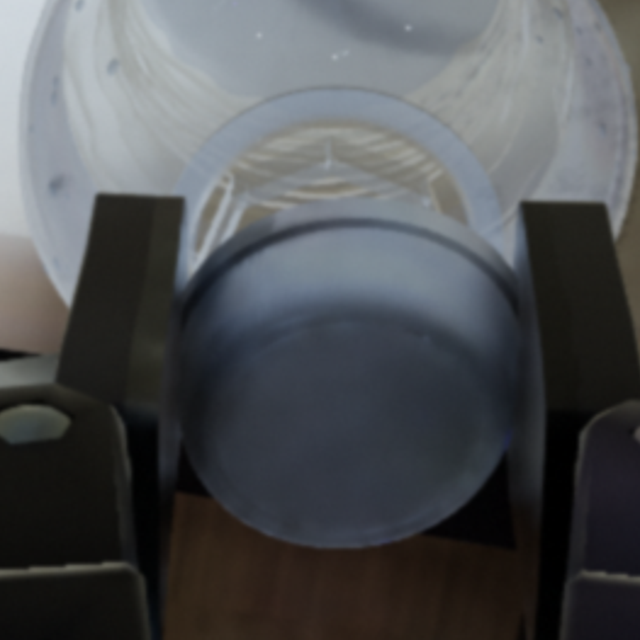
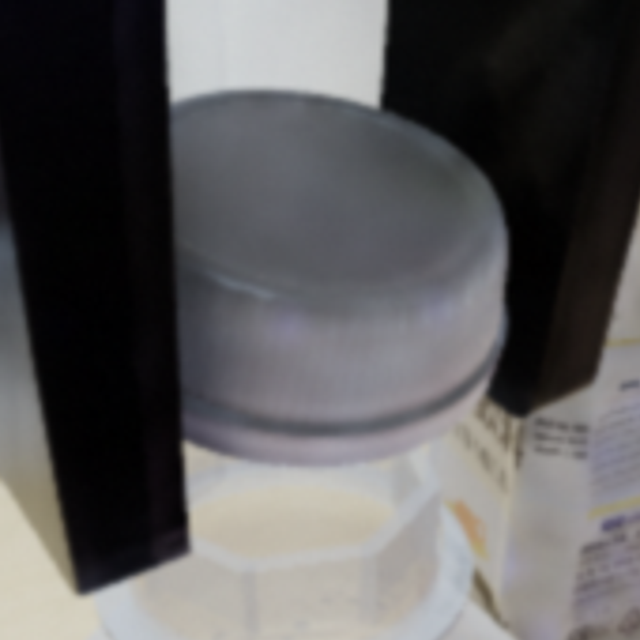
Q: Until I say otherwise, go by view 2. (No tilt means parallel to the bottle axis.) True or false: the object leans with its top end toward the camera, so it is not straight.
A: True
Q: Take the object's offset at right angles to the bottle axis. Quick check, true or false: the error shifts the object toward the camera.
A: False
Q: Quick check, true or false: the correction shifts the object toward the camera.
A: True
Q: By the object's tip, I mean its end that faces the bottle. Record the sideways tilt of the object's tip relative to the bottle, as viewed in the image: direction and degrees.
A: Left, 7°
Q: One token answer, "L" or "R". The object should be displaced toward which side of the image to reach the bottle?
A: L
